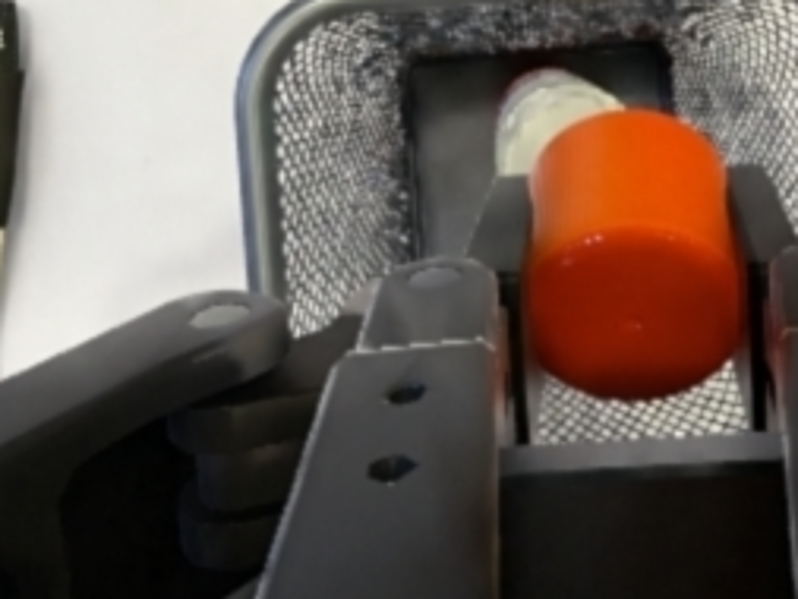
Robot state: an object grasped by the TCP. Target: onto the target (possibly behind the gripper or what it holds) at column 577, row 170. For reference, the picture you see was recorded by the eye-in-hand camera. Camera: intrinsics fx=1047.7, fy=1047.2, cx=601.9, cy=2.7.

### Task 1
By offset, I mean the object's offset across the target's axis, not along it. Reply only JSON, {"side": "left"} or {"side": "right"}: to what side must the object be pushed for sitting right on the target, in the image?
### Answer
{"side": "left"}
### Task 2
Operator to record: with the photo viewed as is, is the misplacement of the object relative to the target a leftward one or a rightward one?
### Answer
Rightward
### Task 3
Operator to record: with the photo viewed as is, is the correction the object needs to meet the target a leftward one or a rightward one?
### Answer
Leftward
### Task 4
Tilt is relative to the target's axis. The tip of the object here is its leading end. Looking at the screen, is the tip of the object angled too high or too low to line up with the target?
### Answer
Too high
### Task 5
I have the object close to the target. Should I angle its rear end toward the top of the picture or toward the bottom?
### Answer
Top
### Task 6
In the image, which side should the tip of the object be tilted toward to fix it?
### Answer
Left
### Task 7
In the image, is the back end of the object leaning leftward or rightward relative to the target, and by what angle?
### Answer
Leftward, 5°
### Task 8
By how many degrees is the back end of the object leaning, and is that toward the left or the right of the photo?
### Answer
5°, toward the left.
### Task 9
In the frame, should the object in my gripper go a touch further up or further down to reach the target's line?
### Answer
down
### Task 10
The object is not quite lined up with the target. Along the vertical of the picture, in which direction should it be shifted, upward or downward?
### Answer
Downward
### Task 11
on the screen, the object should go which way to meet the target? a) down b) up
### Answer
a
